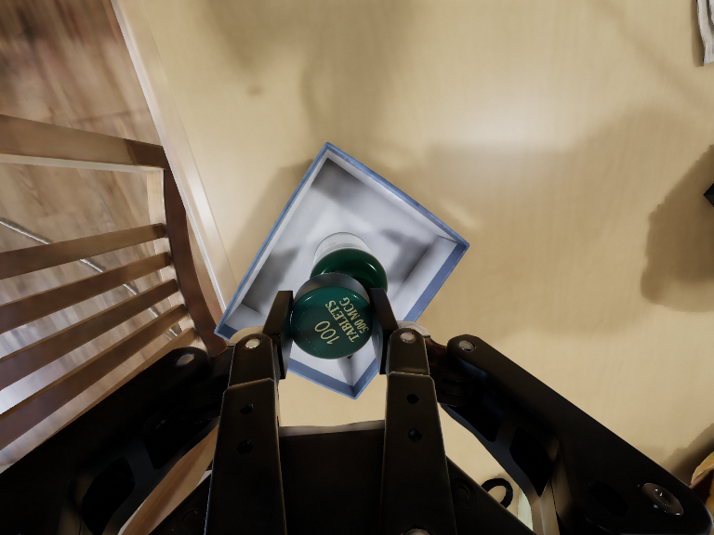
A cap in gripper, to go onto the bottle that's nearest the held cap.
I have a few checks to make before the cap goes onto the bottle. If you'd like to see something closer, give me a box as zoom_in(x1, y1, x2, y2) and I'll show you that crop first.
zoom_in(250, 240, 400, 390)
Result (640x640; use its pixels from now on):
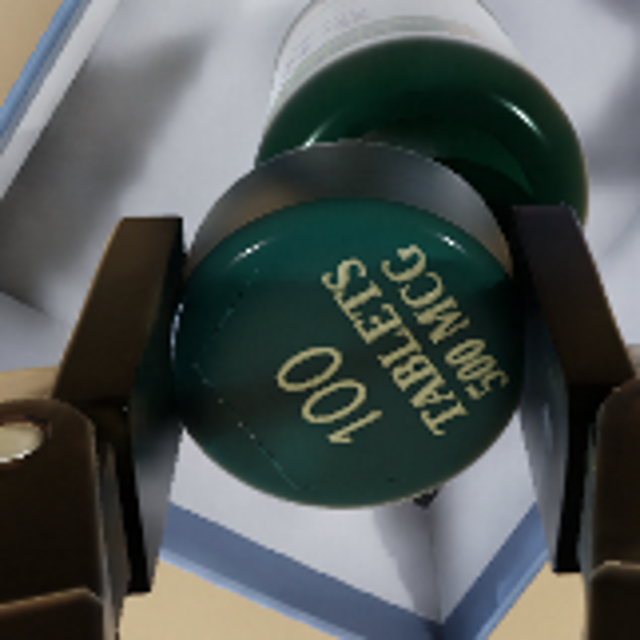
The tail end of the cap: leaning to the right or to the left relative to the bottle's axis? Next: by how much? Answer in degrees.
Left, 2°
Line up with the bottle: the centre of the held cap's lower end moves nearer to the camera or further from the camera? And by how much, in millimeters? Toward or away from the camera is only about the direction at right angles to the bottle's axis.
Further, 1.7 mm
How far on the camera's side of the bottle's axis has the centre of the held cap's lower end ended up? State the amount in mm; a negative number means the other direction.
1.7
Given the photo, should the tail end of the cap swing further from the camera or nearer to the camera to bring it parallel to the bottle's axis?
Nearer
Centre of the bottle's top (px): (437, 273)
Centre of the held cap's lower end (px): (350, 287)
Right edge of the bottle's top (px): (558, 256)
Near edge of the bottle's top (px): (423, 157)
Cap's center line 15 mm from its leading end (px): (349, 356)
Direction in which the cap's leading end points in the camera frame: [-0.08, -0.37, 0.92]
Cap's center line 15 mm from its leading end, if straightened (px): (352, 342)
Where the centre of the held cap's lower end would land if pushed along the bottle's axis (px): (349, 272)
